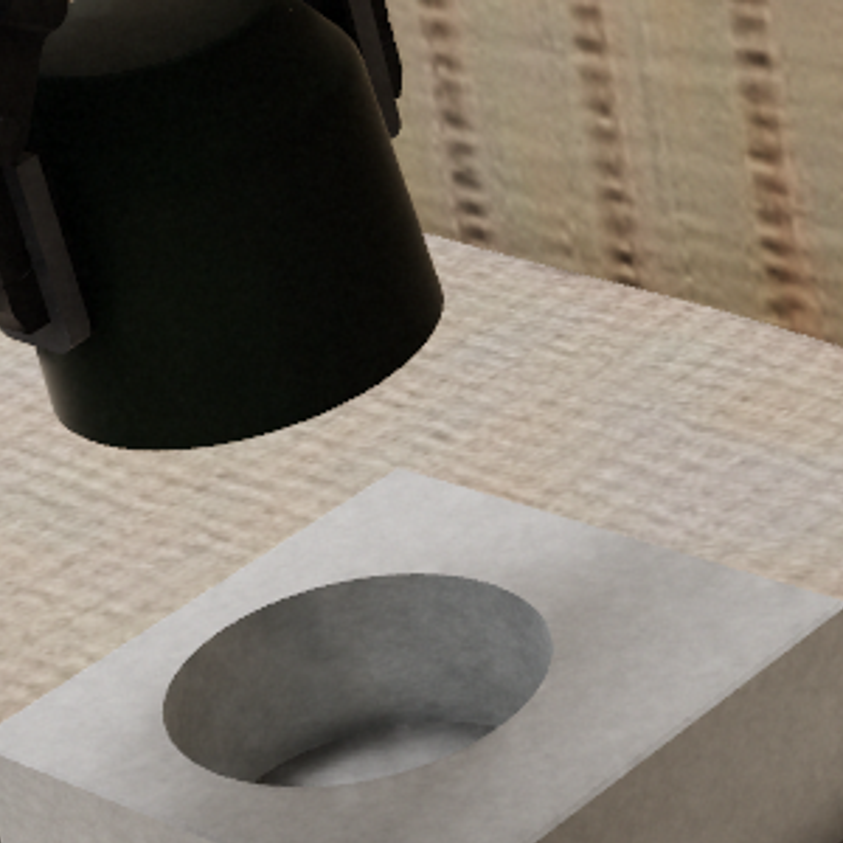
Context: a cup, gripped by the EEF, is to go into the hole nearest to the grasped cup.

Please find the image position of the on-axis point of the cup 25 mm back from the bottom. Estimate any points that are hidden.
(209, 226)
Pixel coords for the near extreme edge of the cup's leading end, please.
(266, 434)
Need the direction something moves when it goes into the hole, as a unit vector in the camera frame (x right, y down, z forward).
[0.15, 0.84, 0.52]
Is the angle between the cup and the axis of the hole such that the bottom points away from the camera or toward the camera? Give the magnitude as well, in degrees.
0.8° away
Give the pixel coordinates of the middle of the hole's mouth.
(357, 675)
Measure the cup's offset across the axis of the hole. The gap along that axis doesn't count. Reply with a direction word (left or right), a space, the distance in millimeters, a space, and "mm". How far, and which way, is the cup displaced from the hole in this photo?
left 6.5 mm
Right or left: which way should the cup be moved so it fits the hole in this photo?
right
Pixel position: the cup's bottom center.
(246, 344)
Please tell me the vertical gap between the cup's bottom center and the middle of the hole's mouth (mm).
70.2
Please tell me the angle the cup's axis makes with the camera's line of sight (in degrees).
64.6
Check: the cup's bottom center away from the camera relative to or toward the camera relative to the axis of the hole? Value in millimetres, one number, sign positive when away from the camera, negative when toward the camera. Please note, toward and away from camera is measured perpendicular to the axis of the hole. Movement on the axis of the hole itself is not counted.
9.1
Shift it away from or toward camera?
Toward
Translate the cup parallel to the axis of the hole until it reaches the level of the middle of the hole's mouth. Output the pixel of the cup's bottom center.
(320, 660)
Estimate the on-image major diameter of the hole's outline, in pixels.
396
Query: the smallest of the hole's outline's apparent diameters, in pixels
199
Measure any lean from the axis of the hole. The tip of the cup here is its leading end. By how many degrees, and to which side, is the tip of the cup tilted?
4.1° to the right
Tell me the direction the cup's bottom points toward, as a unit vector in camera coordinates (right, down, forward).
[0.21, 0.82, 0.54]
